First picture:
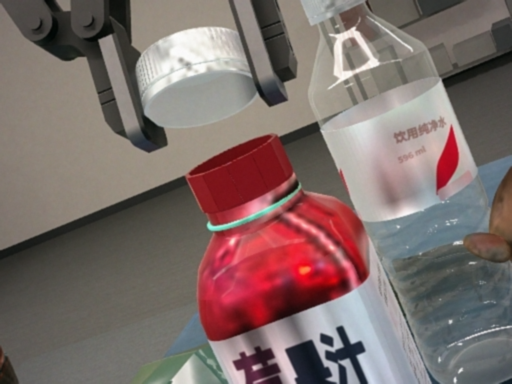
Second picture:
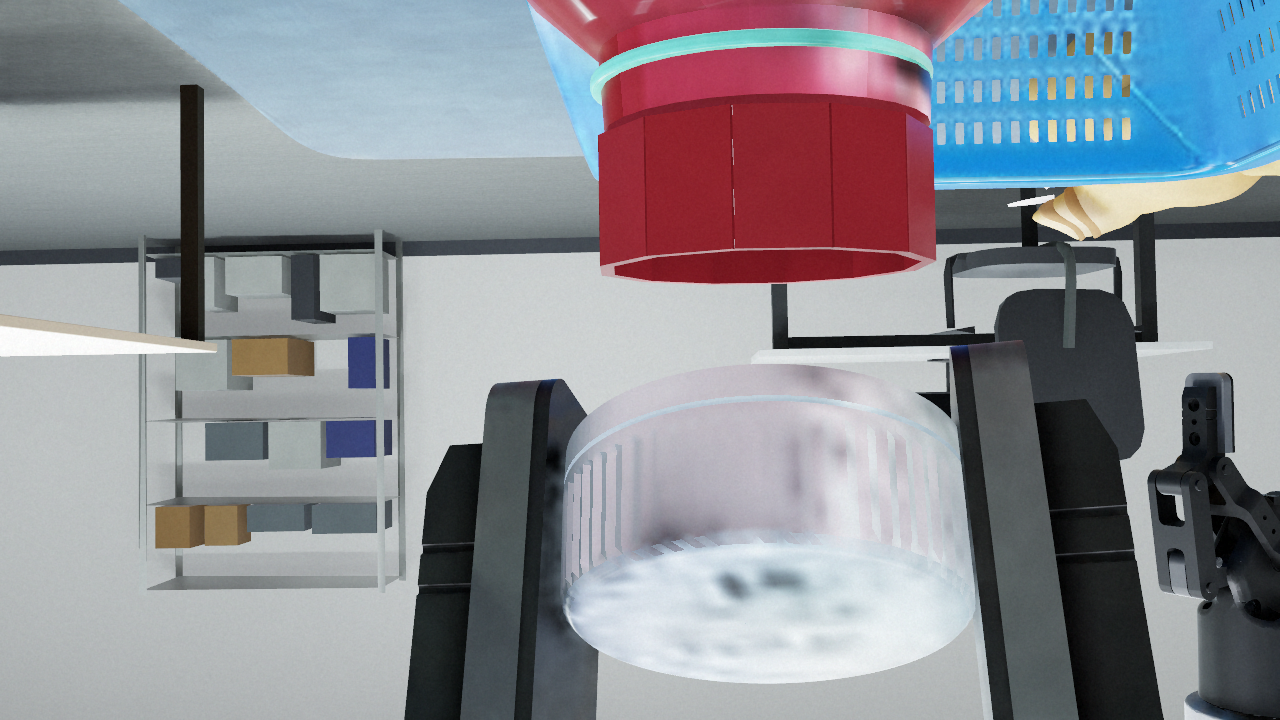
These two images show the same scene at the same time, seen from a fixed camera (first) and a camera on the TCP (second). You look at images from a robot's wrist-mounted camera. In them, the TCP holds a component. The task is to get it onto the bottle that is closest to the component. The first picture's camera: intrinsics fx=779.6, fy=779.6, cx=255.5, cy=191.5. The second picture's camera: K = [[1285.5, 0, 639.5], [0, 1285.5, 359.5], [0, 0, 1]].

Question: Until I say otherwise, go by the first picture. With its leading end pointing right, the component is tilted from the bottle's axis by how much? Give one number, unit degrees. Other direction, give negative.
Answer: -9
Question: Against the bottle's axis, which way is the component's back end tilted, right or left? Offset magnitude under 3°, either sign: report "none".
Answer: Right
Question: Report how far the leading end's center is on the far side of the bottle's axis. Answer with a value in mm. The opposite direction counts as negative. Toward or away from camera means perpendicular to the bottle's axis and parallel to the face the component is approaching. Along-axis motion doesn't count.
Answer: 0.4
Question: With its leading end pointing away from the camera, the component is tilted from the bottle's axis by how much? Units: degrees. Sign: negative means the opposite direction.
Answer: -28
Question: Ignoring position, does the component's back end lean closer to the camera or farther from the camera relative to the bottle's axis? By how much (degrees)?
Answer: 28° farther
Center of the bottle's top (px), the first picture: [230, 155]
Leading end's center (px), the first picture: [203, 100]
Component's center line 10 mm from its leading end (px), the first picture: [196, 74]
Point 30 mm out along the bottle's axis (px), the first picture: [191, 73]
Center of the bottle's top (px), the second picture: [763, 268]
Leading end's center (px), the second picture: [762, 466]
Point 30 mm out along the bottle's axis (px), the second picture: [769, 563]
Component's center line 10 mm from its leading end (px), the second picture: [765, 557]
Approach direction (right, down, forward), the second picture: [-0.02, -1.00, 0.04]
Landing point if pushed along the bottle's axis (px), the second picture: [758, 268]
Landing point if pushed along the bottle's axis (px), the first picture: [229, 155]
